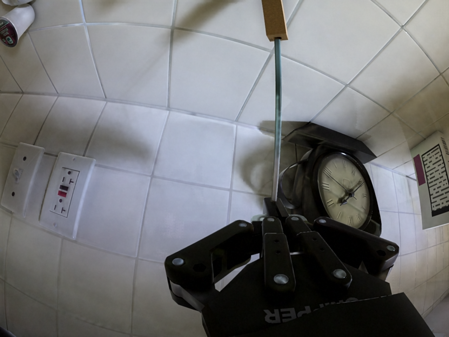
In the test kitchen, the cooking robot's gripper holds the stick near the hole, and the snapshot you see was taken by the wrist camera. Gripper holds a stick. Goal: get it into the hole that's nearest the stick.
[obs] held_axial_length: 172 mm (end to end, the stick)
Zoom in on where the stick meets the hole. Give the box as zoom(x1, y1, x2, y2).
zoom(230, 0, 330, 100)
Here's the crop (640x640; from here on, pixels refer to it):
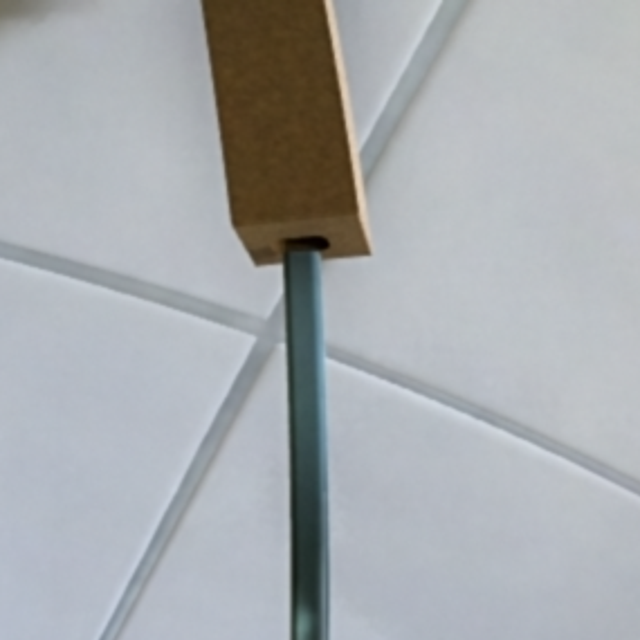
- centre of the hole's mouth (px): x=300, y=245
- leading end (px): x=301, y=255
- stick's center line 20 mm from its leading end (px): x=307, y=411
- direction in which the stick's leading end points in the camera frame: [0.00, -0.97, -0.24]
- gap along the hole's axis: 1.4 mm
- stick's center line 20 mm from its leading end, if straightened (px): x=318, y=411
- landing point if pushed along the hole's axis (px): x=299, y=244

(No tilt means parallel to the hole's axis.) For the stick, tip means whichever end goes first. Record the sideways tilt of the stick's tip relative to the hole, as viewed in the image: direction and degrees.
Right, 4°
